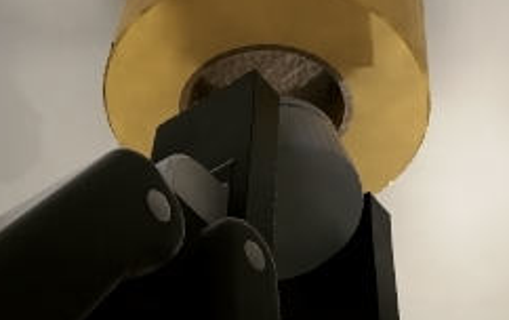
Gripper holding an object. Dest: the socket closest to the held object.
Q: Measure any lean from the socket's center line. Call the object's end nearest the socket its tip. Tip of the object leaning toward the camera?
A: No
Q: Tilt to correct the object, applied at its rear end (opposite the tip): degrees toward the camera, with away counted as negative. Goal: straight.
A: -13°
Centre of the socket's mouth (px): (265, 110)
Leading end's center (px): (261, 165)
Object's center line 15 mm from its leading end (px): (279, 213)
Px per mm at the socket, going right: 5.3
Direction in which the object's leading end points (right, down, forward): [-0.20, -0.45, 0.87]
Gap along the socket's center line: 16.0 mm
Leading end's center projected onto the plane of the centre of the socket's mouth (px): (267, 106)
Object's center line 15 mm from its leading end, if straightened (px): (255, 228)
